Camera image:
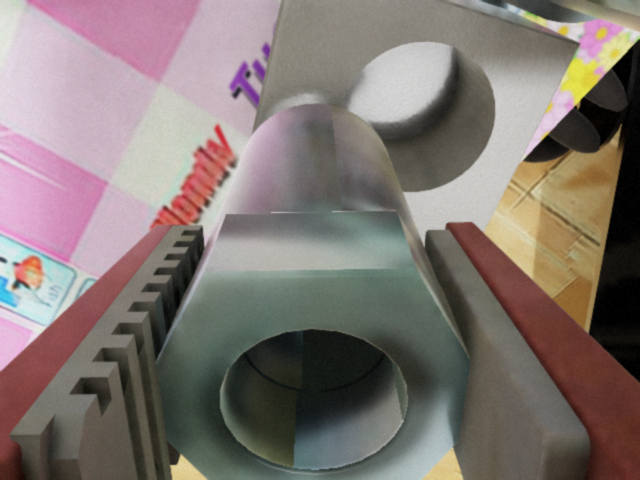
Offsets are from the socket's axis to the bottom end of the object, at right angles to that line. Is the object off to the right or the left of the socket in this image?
The left
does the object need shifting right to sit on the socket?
yes
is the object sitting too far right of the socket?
no
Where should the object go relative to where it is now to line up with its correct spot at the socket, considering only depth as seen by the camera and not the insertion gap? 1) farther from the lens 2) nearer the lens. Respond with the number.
2
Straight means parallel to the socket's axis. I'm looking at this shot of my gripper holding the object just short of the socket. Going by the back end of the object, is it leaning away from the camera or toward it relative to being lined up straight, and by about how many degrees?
Toward the camera, 4°
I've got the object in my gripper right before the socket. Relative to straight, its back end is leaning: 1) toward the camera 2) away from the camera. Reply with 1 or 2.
1
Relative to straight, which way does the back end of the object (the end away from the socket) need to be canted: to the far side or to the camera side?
Far side
